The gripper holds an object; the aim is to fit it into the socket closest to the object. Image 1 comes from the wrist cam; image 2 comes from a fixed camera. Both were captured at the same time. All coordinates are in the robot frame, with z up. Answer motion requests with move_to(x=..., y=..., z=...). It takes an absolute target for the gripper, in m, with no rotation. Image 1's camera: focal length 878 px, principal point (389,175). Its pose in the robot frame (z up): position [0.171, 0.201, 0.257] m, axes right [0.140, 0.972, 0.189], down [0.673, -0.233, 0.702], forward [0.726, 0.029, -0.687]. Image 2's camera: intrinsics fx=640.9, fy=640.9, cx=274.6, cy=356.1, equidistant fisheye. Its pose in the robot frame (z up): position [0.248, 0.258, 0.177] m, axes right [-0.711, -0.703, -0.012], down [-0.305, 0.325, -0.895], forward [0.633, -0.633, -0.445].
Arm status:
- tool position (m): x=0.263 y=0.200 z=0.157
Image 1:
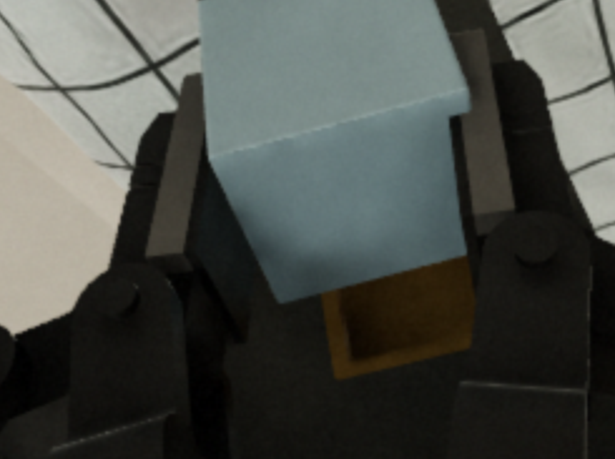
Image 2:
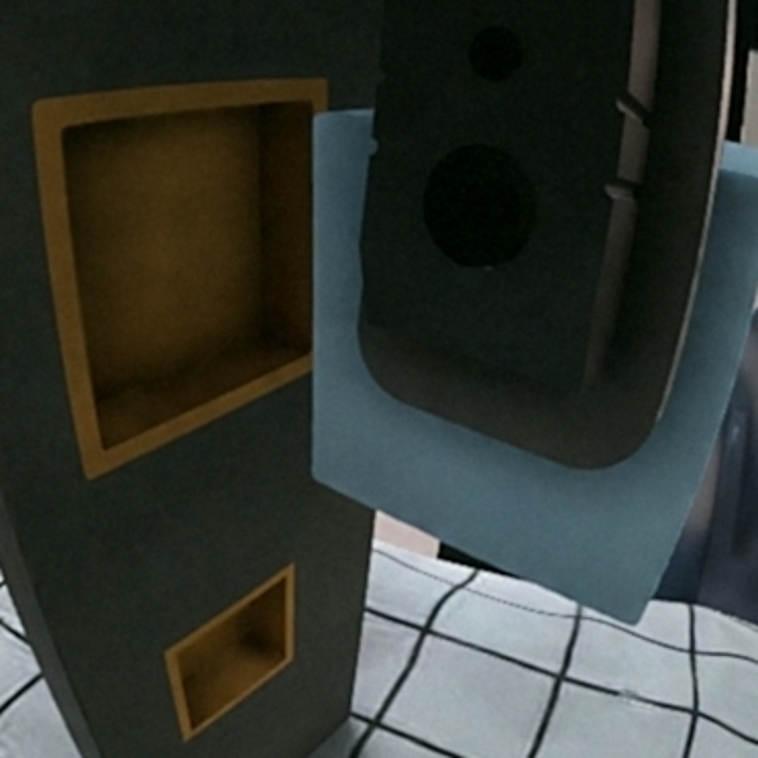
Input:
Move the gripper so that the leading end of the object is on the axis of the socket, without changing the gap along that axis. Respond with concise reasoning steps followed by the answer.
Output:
Now at x=0.263 y=0.200 z=0.157
Move by x=0.000 y=0.009 z=-0.002
x: 0.263 + 0.000 = 0.263
y: 0.200 + 0.009 = 0.209
z: 0.157 - 0.002 = 0.155
Final answer: move_to(x=0.263, y=0.209, z=0.155)
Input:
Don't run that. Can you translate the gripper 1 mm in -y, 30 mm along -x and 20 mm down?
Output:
move_to(x=0.233, y=0.199, z=0.137)
